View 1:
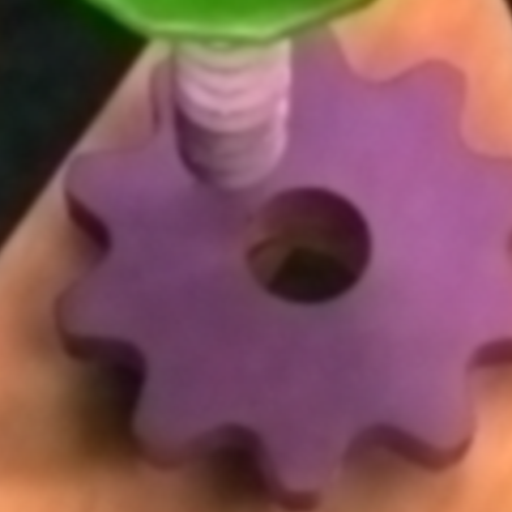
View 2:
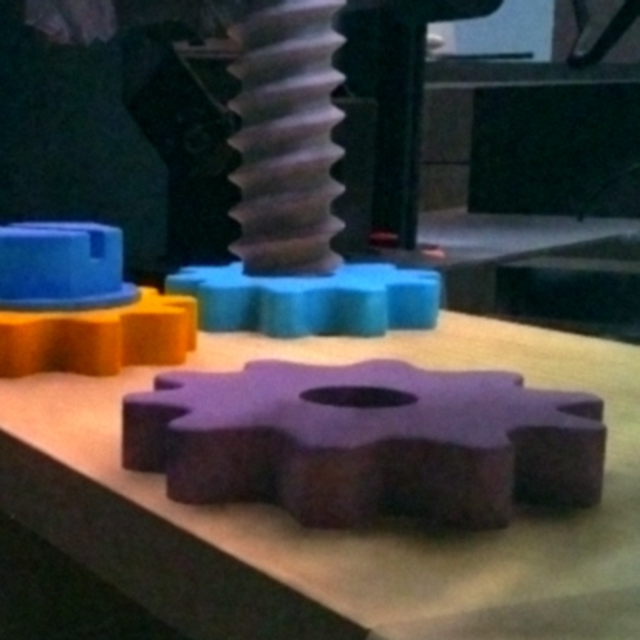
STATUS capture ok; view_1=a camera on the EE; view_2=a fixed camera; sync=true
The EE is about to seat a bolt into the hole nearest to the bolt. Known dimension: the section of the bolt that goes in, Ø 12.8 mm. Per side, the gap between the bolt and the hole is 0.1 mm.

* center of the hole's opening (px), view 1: (307, 244)
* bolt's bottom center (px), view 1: (231, 143)
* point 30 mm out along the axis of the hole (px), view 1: (317, 120)
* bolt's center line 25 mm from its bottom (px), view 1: (230, 14)
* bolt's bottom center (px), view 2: (291, 274)
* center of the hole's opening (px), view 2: (358, 396)
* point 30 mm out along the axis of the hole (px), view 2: (369, 135)
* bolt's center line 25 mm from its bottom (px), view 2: (292, 47)
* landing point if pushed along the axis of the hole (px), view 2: (287, 402)
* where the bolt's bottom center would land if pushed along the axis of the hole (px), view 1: (231, 202)

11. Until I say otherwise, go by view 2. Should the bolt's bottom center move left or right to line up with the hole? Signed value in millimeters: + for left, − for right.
-8

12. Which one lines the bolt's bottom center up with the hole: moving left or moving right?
right

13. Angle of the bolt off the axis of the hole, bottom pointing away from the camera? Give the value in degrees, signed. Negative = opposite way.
-1

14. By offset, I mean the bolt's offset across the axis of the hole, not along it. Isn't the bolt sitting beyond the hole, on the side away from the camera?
No

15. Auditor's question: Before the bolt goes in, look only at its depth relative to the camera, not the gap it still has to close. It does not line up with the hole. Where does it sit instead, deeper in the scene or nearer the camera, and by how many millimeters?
Nearer the camera, 5 mm

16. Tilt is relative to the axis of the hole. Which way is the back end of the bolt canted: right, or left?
It's canted left.

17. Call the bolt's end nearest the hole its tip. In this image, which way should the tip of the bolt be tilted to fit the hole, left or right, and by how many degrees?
Left, 2 degrees
